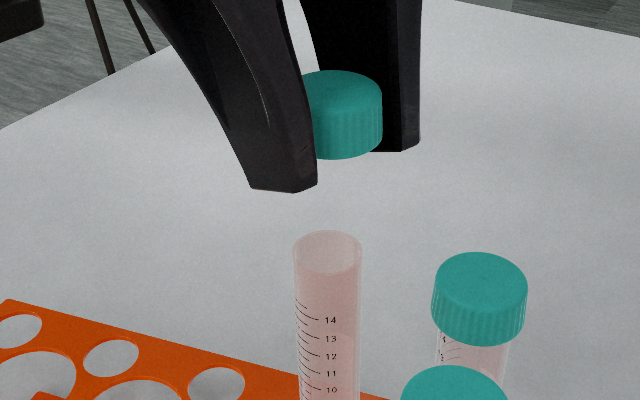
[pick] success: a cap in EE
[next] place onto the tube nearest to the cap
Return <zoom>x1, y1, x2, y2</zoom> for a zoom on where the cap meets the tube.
<zoom>160, 40, 460, 340</zoom>
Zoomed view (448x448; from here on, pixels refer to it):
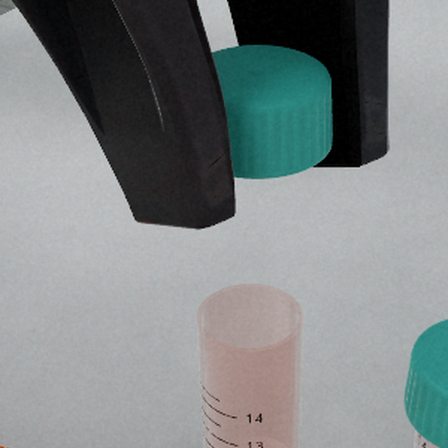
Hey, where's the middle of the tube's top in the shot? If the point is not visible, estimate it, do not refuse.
[249, 315]
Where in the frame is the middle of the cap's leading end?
[257, 141]
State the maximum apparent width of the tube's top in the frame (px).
107 px
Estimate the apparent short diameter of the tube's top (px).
67 px
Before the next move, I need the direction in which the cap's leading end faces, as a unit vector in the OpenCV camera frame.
[0.01, 0.83, 0.56]
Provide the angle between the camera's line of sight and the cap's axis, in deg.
61°
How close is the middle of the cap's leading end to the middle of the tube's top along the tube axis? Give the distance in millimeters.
31 mm
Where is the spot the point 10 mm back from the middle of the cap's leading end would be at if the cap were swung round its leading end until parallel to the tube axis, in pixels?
[257, 77]
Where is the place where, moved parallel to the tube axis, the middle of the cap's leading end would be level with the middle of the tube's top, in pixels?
[256, 310]
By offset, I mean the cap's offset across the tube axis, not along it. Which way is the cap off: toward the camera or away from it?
Away from the camera, 1 mm.
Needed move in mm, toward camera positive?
1 mm
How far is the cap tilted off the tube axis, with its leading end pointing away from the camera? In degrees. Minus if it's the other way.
0
